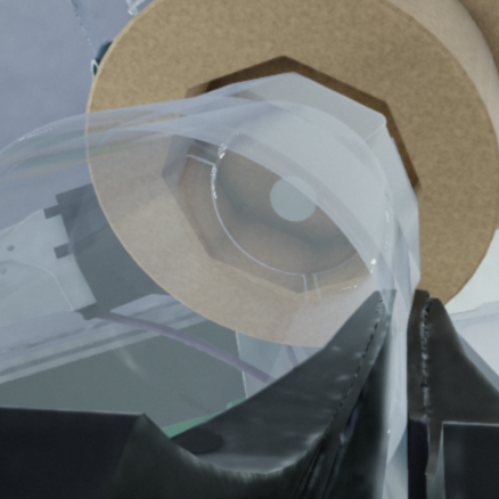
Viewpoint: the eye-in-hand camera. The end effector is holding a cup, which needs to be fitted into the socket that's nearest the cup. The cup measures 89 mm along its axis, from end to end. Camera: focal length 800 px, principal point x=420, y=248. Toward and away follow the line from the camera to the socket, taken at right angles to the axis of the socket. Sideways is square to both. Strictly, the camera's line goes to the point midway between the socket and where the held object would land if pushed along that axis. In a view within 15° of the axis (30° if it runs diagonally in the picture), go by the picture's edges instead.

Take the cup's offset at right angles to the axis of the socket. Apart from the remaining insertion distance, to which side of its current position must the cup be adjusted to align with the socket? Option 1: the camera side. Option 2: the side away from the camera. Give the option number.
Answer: 2

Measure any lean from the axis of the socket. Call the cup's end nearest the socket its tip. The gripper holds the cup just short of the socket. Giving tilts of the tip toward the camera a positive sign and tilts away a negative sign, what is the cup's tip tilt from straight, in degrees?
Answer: -9°

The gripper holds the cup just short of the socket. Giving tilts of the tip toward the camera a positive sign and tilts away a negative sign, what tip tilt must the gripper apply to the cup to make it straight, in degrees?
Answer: +9°

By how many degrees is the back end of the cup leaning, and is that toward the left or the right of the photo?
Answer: 6°, toward the left.

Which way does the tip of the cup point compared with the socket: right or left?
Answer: Right

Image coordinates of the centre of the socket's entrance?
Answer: x=291, y=185

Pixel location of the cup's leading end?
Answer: x=296, y=194

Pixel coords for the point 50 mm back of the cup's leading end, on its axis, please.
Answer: x=238, y=268

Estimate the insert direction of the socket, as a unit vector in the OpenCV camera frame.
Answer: [0.09, -0.54, 0.84]

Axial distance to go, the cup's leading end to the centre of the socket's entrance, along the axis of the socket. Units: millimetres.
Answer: 8.5 mm

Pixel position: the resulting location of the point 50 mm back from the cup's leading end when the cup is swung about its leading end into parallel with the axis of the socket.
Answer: x=246, y=303

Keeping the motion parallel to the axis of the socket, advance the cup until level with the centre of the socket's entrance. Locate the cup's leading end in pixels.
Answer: x=303, y=180
